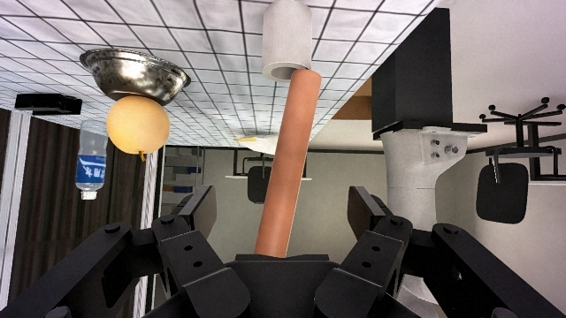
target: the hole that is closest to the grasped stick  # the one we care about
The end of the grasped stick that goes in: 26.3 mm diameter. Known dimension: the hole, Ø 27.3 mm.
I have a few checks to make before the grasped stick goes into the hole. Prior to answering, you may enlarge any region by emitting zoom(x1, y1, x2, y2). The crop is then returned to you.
zoom(250, 20, 390, 160)
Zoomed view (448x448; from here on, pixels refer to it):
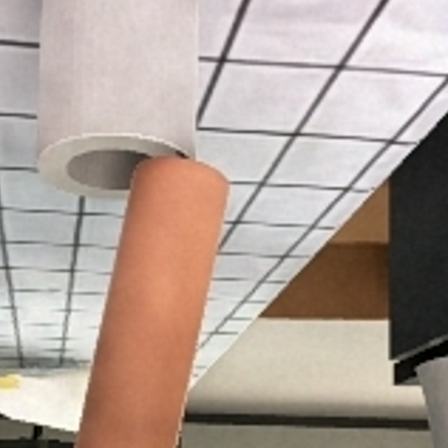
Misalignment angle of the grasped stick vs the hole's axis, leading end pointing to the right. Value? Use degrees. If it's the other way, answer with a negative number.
9.9
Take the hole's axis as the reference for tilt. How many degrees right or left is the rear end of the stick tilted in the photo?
9.9° left.
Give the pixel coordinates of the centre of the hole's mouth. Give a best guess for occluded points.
(115, 170)
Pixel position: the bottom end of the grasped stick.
(182, 175)
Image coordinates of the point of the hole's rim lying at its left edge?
(65, 170)
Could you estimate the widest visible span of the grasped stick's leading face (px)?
96 px
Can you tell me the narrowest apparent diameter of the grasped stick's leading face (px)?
38 px
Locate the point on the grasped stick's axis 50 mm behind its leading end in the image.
(145, 357)
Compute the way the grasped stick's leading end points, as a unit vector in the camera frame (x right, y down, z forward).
[0.20, -0.98, 0.07]
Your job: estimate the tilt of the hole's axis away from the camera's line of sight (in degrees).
67.0 degrees
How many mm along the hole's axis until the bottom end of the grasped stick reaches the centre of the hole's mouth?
2.7 mm
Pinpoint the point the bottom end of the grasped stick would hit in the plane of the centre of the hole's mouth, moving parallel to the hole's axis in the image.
(182, 165)
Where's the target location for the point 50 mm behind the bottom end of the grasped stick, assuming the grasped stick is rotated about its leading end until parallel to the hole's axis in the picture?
(178, 360)
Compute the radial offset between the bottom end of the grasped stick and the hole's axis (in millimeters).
18.5 mm
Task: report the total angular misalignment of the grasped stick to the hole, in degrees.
9.9 degrees
